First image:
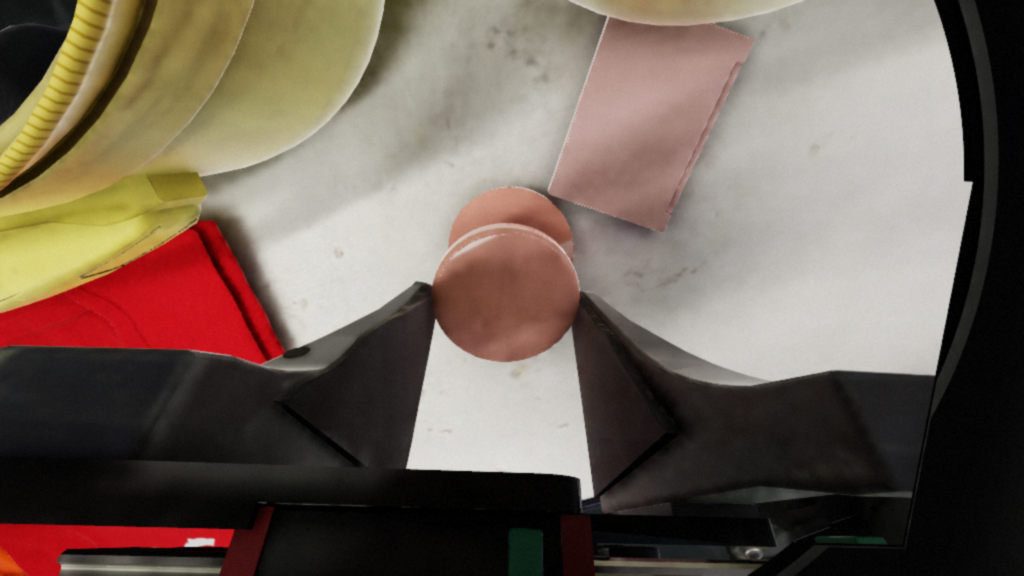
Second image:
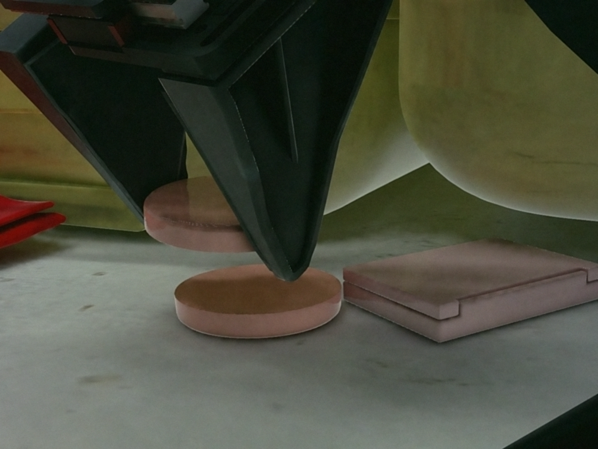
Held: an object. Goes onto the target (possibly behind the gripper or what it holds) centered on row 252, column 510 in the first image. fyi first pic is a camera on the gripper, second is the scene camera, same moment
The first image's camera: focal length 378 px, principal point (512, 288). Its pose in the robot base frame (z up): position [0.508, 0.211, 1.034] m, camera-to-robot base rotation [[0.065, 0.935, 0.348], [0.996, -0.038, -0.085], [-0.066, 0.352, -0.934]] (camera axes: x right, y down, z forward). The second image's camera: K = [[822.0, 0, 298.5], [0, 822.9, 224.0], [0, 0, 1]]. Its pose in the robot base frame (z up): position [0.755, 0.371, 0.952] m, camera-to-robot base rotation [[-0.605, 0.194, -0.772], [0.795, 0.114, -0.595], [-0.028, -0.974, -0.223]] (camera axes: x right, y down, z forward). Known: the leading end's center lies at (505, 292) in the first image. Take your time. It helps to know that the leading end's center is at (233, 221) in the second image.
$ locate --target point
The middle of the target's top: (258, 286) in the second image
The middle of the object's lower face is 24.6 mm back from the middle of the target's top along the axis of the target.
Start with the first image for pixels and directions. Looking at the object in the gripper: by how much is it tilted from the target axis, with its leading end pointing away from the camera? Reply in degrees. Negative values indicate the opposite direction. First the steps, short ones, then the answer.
Leading end at (505, 292)
10 mm back along its center line: (506, 303)
If it were straight, that would be at (503, 302)
The difference has a component of 0.9 px farther from the camera
At about 2.45 px/mm, that's 0.9 / 2.45 = 0.4 mm
Its rear end leans asin(0.4 / 10) = 2° that way, so its leading end points closer to the camera
So: -2

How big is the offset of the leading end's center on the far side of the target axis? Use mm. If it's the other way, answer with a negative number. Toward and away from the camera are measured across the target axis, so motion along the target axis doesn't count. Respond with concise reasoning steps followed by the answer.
The first image: leading end at (505, 292), target at (510, 252)
The second image: leading end at (233, 221), target at (258, 286)
Let g be the gap along the axis, d the offset away from the first image's camera, and s the offset to the right in the first image
s ≈ 2.2 mm
In the first image it looks 16.1 mm out along the axis: 0.27 g + 0.96 d - 0.02 s = 16.1
In the second image it looks 21.4 mm out along the axis: 0.96 g - 0.16 d - 0.25 s = 21.4
Solving: g = 24.5 mm, d = 9.9 mm
So: 9.9

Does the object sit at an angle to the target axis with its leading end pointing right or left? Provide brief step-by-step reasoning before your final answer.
Leading end at (505, 292)
10 mm back along its center line: (506, 303)
If it were straight, that would be at (503, 302)
The difference has a component of 3.0 px right
At about 2.67 px/mm, that's 3.0 / 2.67 = 1.1 mm
Its rear end leans asin(1.1 / 10) = 6° that way, so its leading end points left
So: Left
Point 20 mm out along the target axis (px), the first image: (506, 265)
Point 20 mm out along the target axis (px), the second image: (255, 229)
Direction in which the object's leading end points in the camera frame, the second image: [-0.01, 0.94, 0.33]
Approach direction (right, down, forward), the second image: [0.03, 0.97, 0.22]
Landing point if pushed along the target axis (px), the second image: (236, 293)
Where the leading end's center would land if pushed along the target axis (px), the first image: (510, 273)
